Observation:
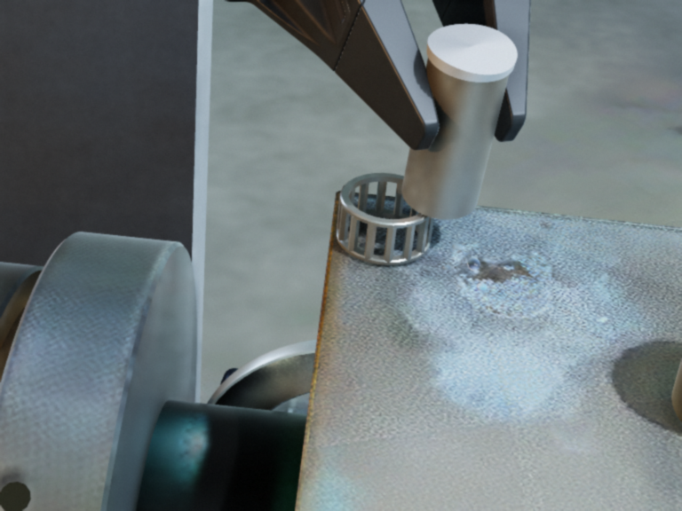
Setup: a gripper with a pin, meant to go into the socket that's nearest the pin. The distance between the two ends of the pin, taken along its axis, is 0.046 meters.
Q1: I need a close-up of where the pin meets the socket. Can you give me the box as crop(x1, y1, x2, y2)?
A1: crop(270, 0, 610, 340)
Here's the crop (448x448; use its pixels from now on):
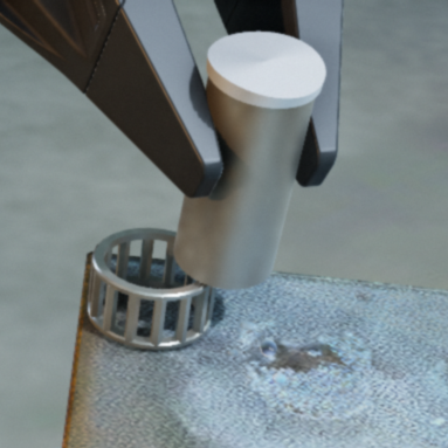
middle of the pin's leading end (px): (222, 259)
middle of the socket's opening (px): (155, 260)
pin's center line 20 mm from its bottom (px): (241, 177)
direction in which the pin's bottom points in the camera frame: [-0.13, 0.75, 0.65]
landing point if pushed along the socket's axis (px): (222, 264)
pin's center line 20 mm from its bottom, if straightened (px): (235, 170)
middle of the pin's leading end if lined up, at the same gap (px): (156, 255)

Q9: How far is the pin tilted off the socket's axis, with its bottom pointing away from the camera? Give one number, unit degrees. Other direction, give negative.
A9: 6

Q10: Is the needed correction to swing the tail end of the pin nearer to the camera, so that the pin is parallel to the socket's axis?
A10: no

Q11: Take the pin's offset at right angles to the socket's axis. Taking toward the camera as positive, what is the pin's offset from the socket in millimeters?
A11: -2 mm

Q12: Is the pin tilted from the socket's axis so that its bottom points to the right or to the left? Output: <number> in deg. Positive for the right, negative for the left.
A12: -3

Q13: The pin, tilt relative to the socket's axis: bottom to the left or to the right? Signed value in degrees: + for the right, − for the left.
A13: -3
